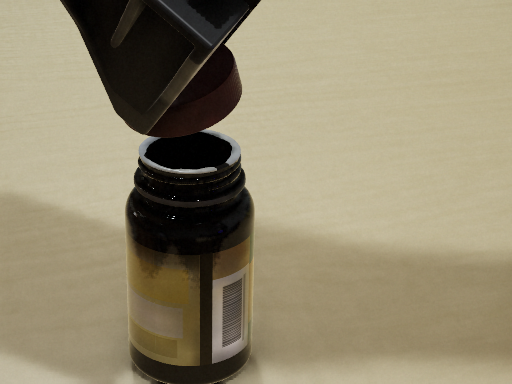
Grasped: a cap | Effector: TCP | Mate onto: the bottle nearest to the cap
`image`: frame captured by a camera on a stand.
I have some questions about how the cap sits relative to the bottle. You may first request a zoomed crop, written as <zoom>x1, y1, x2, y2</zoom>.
<zoom>40, 40, 300, 300</zoom>
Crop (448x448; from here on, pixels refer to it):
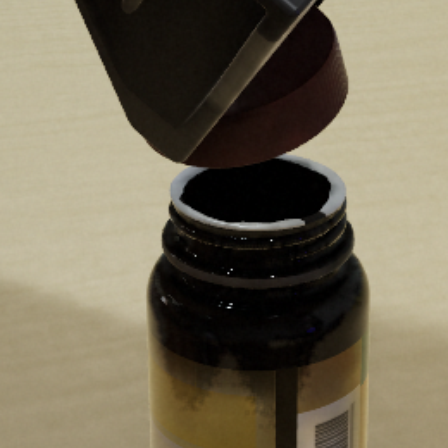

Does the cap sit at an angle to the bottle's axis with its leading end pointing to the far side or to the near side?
far side

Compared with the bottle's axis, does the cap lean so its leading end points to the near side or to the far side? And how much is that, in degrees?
far side, 12°

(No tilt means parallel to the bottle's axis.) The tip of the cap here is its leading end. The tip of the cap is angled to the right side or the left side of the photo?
It is angled to the right side.

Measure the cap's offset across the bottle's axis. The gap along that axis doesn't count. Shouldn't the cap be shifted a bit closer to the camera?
No

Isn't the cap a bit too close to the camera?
Yes

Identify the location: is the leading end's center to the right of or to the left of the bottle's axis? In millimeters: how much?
left, 2.6 mm

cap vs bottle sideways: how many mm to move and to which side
2.6 mm, right
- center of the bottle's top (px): [257, 188]
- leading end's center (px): [243, 101]
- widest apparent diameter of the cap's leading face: 214 px
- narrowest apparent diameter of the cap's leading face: 122 px
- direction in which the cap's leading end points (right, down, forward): [0.17, 0.75, 0.64]
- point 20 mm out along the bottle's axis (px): [257, 98]
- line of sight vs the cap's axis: 55°

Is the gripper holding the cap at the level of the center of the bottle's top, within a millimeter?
no
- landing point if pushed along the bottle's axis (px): [244, 229]
